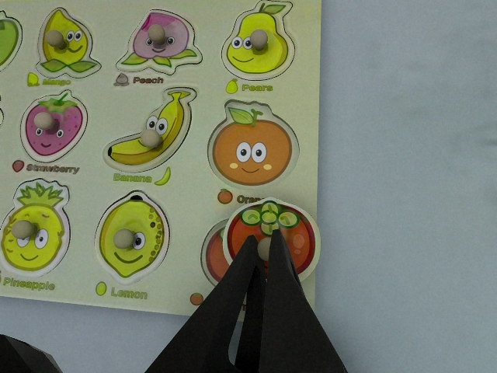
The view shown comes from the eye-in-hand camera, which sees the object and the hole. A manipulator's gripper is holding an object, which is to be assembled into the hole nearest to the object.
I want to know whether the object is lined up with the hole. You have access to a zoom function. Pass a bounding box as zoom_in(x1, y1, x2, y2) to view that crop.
zoom_in(130, 150, 350, 370)
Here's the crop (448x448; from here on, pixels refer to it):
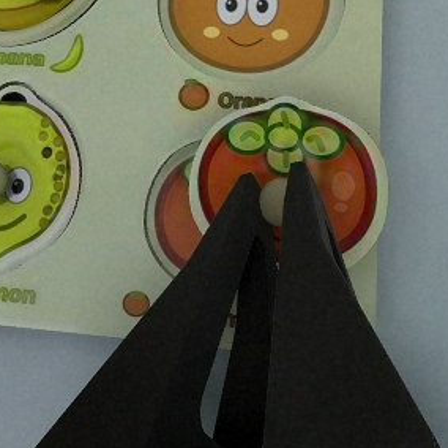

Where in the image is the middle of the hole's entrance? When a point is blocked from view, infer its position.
(235, 215)

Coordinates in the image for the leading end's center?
(286, 185)

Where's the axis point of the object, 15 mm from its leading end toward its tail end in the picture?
(272, 193)

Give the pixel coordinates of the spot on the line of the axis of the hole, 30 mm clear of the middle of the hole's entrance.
(220, 224)

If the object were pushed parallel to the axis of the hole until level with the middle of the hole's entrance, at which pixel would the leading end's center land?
(287, 185)

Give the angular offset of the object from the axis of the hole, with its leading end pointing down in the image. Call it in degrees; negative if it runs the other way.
-6.1

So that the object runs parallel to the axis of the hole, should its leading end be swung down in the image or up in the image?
Down

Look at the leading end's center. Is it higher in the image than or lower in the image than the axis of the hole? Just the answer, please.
Higher

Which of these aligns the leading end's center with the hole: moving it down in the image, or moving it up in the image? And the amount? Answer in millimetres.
Down, 8.8 mm

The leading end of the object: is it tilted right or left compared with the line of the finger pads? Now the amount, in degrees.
Right, 0.3°

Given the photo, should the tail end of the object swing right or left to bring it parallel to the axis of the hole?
Right

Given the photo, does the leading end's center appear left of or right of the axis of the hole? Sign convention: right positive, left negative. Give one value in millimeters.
+15.4
